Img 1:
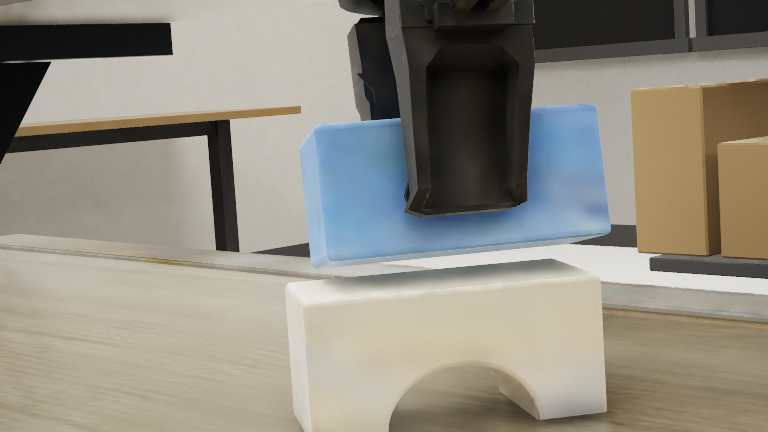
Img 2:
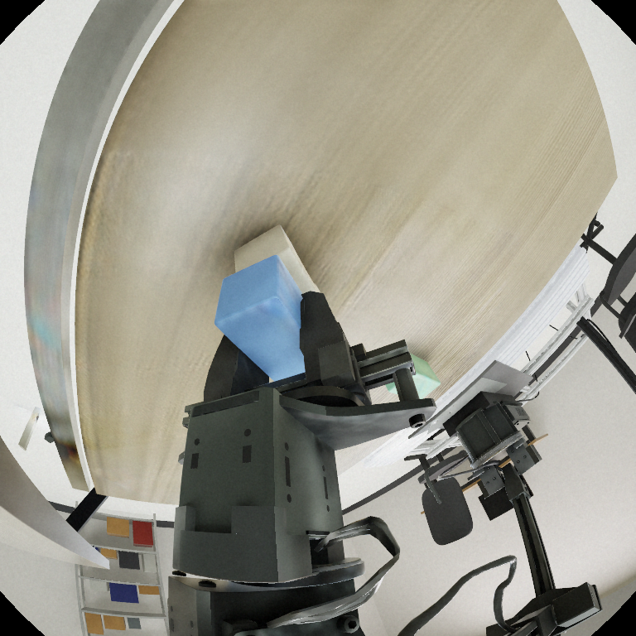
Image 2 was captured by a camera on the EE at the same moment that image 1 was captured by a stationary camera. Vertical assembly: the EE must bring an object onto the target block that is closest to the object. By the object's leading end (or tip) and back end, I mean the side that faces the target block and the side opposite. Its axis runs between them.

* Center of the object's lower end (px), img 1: [458, 252]
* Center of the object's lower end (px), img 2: [280, 309]
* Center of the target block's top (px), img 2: [292, 306]

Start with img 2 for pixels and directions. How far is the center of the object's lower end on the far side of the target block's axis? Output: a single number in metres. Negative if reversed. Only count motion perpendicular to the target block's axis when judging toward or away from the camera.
-0.0044
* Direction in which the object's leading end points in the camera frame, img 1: [0.11, 0.99, -0.08]
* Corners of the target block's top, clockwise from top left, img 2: [235, 279], [290, 247], [338, 328], [294, 351]
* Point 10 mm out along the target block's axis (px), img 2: [297, 319]

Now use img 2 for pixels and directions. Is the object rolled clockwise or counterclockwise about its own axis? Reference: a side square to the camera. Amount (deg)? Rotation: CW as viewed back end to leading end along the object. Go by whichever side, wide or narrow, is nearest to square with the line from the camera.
Counterclockwise, 27°

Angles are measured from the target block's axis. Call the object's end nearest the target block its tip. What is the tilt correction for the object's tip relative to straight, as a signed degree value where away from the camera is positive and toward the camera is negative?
+3°

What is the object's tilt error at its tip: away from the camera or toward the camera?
The tip is off by 3° toward the camera.
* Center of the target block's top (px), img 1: [438, 278]
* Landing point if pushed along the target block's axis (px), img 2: [279, 304]

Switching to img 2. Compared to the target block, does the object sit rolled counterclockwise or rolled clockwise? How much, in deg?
0°

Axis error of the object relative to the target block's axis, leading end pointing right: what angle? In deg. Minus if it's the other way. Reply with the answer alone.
10
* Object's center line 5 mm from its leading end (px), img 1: [455, 229]
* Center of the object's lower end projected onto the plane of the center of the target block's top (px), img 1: [459, 272]
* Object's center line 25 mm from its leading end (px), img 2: [281, 349]
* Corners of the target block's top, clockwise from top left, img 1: [284, 282], [555, 257], [602, 273], [303, 302]

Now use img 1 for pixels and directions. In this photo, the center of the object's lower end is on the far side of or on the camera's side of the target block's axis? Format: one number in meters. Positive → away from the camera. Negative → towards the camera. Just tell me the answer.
0.0062

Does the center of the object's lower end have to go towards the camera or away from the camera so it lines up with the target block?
Towards

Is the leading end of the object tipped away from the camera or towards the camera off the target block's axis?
Towards
